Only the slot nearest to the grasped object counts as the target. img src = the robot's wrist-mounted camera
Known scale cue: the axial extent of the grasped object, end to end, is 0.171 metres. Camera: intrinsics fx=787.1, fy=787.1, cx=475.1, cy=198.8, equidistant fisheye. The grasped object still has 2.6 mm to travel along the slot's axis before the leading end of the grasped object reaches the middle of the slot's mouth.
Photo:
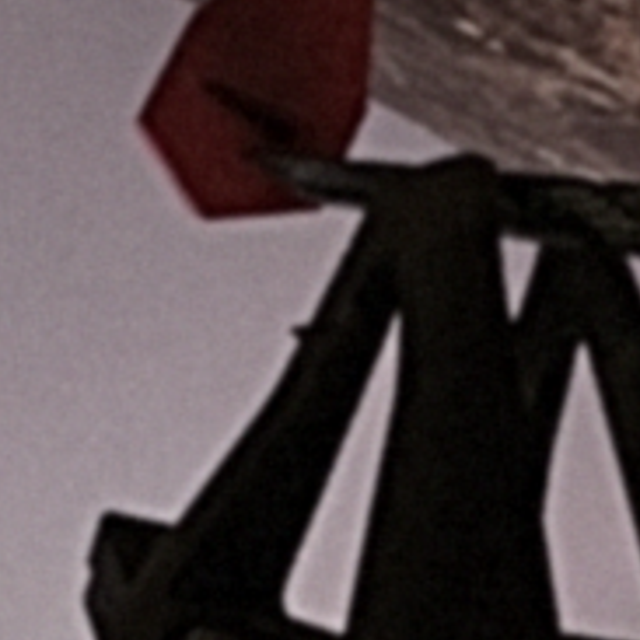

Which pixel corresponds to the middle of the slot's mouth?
x=257, y=112

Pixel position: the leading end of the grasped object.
x=281, y=175

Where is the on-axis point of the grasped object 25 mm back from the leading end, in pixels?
x=328, y=180

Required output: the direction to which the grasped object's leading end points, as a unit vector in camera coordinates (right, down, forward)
[-0.59, -0.07, 0.80]

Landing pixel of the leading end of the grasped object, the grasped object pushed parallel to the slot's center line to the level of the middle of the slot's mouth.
x=279, y=175

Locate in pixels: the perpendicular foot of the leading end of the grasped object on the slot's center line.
x=259, y=111

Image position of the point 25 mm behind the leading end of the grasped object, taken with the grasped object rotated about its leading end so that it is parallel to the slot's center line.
x=309, y=176

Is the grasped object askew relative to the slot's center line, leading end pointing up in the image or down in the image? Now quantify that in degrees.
Up, 2 degrees

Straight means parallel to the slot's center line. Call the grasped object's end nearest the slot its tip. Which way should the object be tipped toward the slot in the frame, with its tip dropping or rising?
dropping

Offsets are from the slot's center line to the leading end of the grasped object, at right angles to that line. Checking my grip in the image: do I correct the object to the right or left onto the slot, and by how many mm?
Left, 5 mm

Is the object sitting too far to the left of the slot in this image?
No

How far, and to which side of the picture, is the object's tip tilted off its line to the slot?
9° to the left

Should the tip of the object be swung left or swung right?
It should be swung right.

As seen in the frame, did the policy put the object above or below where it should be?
Below
